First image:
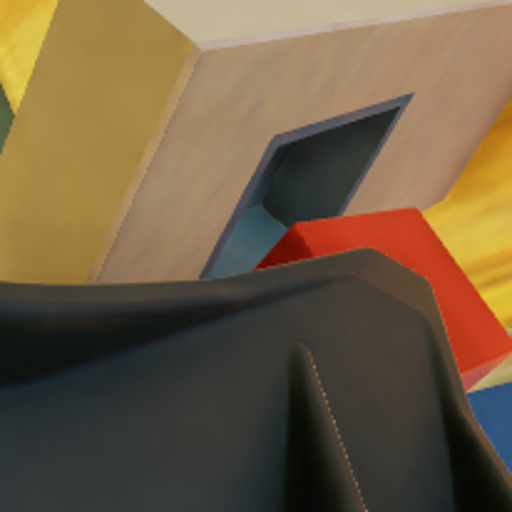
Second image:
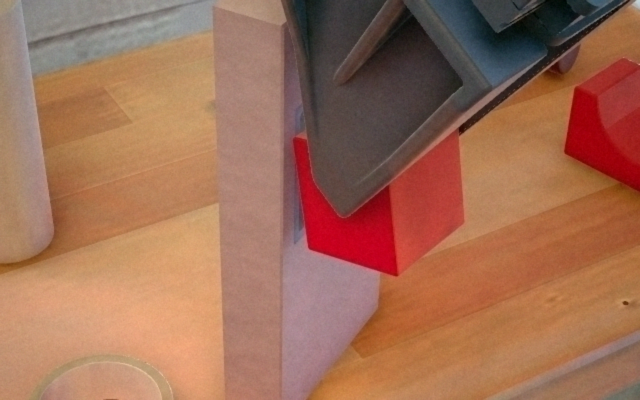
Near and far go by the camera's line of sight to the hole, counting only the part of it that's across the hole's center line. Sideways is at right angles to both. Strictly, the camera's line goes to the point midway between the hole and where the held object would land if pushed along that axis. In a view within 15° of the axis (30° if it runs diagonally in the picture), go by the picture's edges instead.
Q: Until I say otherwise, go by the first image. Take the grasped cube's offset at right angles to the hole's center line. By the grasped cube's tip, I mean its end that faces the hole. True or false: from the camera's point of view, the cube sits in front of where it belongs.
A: False
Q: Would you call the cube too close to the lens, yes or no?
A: No
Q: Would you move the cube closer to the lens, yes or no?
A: Yes
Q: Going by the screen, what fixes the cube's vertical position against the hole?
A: Bring it higher
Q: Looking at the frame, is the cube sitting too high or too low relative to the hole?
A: Too low
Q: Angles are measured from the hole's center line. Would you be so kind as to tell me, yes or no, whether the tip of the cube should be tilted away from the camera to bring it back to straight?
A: No
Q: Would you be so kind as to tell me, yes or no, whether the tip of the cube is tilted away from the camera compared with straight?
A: Yes
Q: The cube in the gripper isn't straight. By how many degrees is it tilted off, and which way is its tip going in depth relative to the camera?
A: 4°, tip away from the camera
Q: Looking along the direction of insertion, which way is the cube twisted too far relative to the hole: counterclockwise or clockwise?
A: clockwise
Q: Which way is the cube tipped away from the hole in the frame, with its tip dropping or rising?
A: rising
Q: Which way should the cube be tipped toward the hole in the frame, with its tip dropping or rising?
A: dropping
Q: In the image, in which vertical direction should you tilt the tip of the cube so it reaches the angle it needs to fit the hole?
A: Down
